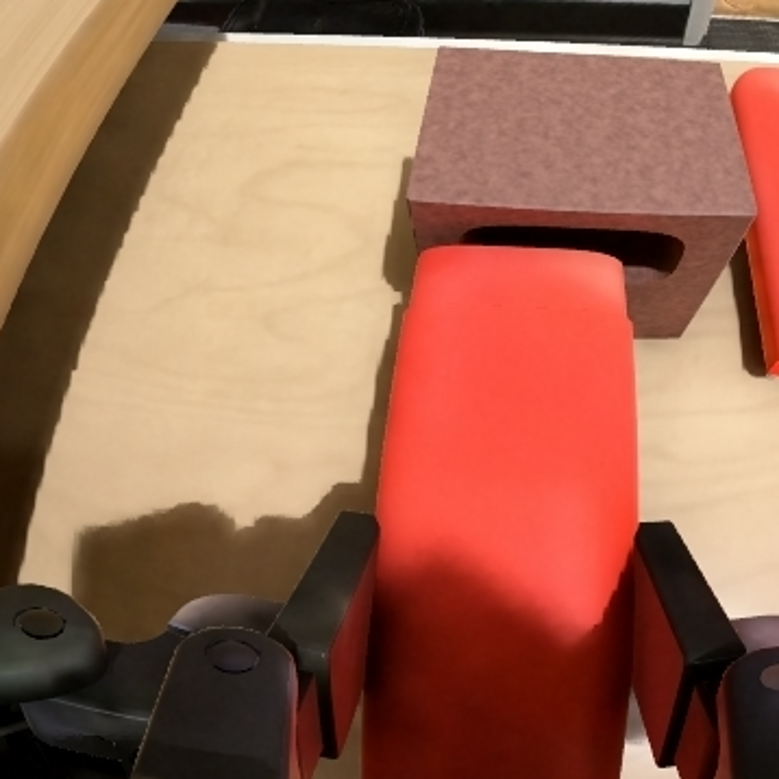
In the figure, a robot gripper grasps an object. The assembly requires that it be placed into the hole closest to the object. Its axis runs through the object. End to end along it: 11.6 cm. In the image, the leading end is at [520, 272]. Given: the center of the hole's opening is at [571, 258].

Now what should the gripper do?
Swing the object's rear end 5 deg further from the camera, pivoting on its leading end. Shift the object 10.2 mm to the right. Then guide it straight in.
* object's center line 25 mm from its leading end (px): [514, 386]
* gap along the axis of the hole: 3.9 mm
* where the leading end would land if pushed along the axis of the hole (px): [521, 255]
